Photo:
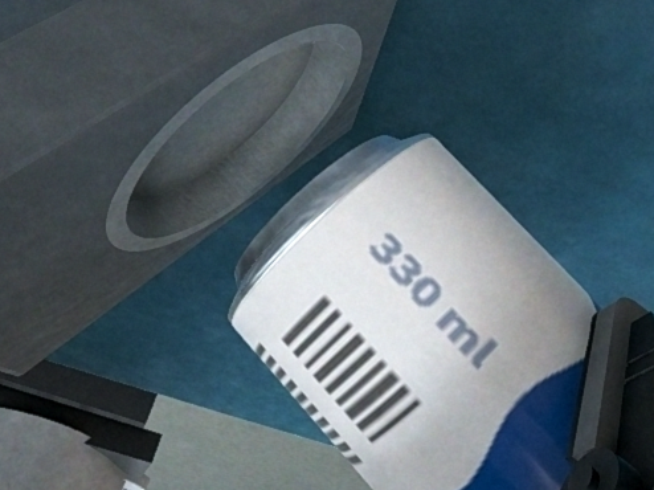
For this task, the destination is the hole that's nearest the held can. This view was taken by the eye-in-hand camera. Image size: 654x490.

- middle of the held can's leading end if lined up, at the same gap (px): (306, 210)
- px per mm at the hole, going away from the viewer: 1.4
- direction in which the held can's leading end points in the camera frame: [-0.68, -0.72, 0.15]
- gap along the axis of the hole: 22 mm
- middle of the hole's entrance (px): (246, 145)
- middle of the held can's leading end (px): (315, 207)
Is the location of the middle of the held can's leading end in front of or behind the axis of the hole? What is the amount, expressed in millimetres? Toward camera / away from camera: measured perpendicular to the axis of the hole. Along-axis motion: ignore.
behind, 4 mm
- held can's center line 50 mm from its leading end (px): (458, 363)
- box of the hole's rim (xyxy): [126, 41, 348, 238]
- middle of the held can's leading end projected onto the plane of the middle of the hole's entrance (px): (257, 143)
